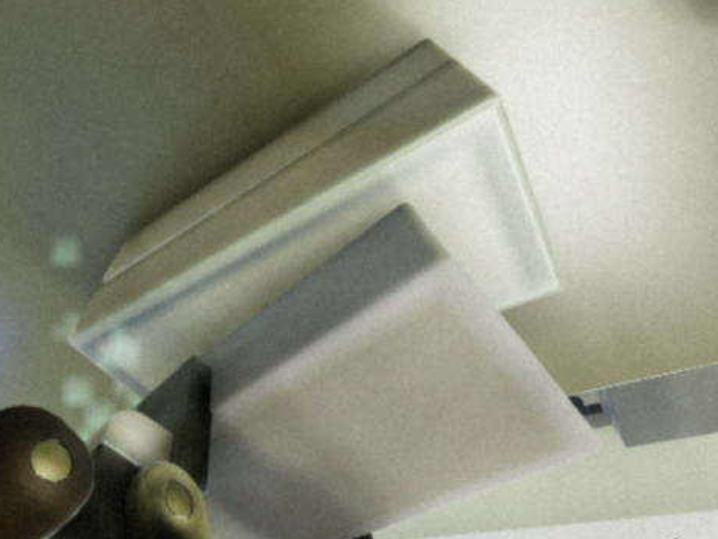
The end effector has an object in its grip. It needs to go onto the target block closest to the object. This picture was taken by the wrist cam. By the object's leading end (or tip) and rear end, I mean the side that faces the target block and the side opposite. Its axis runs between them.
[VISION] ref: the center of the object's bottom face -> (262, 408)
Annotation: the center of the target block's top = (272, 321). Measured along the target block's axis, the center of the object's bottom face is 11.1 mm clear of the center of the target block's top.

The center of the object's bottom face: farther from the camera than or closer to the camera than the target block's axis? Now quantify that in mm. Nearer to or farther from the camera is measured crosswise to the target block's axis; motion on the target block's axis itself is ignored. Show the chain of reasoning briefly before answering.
Leading end at (262, 408), target block at (272, 321)
Gap along the axis ≈ 11.1 mm
Pushed straight on, it lands at (265, 379)
Its miss has a component of 57.3 px farther from the camera
Scale that way ≈ 2.32 px/mm
Offset = 57.3 / 2.32 = 24.7 mm
=> Farther, 24.7 mm

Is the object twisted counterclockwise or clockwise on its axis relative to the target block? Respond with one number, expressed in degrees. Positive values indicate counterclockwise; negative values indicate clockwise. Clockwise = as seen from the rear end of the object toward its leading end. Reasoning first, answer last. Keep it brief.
Across its leading end, its midline runs from (199, 355) to (318, 456)
Matched to the target block, that would run from (210, 348) to (307, 461)
So it's rolled about 9° counterclockwise
=> 9

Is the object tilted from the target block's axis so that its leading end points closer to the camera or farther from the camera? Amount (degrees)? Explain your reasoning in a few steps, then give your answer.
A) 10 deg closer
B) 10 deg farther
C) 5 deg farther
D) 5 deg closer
Leading end at (262, 408)
20 mm back along its center line: (256, 466)
If it were straight, that would be at (255, 474)
The difference has a component of 6.8 px closer to the camera
At about 1.91 px/mm, that's 6.8 / 1.91 = 3.6 mm
Its rear end leans asin(3.6 / 20) = 10° that way, so its leading end points farther from the camera
=> B
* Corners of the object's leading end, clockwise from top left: (77, 447), (405, 197), (531, 352), (185, 522)
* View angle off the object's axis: 45 deg
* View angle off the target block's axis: 43 deg
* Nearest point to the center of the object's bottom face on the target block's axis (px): (269, 351)
